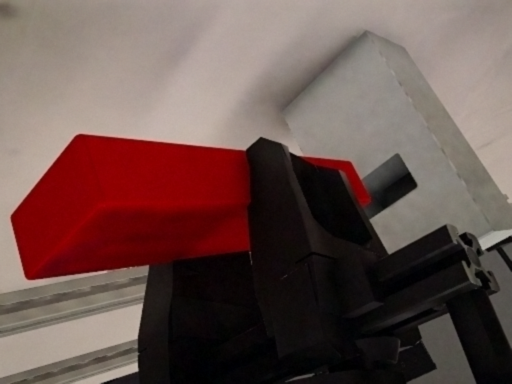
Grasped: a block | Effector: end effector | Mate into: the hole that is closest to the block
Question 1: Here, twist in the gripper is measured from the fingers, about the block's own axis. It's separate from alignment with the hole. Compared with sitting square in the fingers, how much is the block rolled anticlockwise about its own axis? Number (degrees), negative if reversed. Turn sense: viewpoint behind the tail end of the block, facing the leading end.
1
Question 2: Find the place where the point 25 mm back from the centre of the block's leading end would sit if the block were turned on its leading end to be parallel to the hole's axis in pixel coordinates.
[274, 204]
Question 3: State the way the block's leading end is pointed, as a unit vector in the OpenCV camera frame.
[0.64, 0.01, 0.77]
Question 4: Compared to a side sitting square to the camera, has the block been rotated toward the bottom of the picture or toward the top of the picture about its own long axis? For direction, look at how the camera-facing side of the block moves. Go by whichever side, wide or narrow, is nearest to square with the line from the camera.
Up
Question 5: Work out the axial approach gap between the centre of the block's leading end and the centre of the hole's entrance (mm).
46
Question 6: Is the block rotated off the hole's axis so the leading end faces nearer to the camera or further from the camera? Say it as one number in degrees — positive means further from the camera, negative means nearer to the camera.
4
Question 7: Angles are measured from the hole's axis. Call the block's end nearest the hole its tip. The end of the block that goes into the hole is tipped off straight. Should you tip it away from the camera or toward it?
toward
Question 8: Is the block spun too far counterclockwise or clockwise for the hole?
Clockwise
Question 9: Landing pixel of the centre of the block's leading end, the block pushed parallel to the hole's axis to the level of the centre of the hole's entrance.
[398, 204]
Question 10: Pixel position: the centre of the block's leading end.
[327, 204]
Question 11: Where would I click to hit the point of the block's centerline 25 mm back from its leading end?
[279, 204]
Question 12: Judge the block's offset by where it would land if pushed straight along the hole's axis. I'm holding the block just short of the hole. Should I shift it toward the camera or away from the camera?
I should shift it away from the camera.
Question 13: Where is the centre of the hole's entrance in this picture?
[377, 190]
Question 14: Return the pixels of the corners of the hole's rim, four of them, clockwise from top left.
[340, 194], [398, 152], [418, 186], [357, 227]
